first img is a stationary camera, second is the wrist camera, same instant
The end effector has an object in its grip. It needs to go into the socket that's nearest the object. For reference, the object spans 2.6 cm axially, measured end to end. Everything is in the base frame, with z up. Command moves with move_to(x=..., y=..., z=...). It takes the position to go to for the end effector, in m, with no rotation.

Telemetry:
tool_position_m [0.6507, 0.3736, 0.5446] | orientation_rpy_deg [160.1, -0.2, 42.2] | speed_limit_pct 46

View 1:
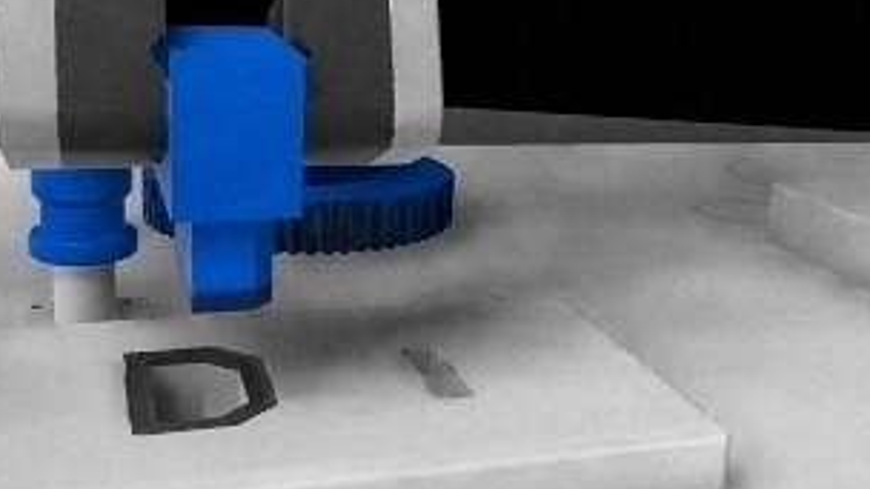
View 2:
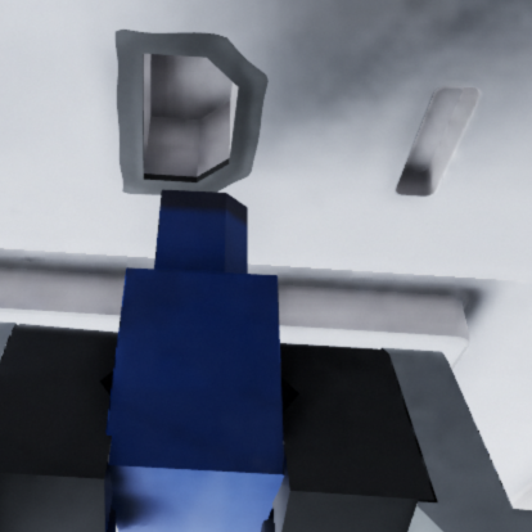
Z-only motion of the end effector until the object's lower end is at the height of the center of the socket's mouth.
move_to(x=0.6507, y=0.3736, z=0.5317)

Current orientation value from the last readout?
[160.1, -0.2, 42.2]
